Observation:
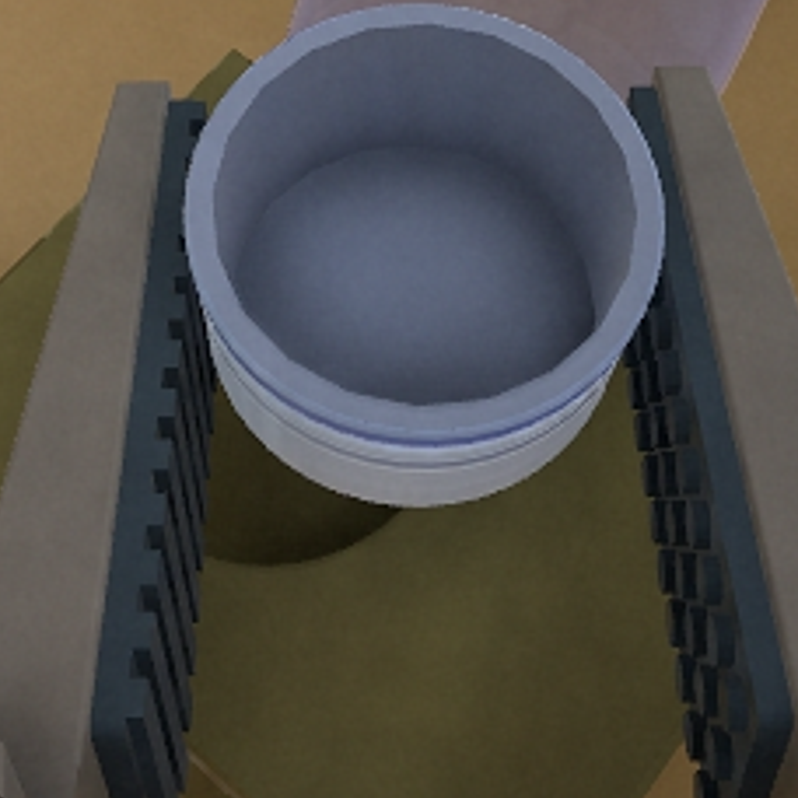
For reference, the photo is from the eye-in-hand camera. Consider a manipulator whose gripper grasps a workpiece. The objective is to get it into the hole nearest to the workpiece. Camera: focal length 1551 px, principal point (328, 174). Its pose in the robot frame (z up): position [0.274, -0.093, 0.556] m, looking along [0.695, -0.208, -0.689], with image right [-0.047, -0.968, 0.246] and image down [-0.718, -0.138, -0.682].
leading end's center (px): (411, 314)
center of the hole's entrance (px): (268, 380)
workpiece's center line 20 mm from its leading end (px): (423, 208)
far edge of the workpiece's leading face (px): (411, 139)
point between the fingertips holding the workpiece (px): (411, 178)
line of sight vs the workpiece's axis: 22.1°
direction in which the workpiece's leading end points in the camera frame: [0.00, 0.46, 0.89]
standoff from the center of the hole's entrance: 29.7 mm
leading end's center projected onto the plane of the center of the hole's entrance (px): (394, 424)

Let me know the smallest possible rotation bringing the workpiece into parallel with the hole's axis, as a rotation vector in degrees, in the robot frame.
[1, 0, 0]

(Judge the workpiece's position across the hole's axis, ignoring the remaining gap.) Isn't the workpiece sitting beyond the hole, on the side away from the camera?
No

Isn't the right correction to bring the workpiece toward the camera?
No

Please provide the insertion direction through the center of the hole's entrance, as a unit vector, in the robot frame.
[0.30, -0.24, -0.92]

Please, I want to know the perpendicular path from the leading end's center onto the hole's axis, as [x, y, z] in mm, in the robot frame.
[4.9, 12.4, -1.6]

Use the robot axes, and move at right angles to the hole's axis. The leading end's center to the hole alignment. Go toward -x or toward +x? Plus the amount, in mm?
+x, 4.9 mm
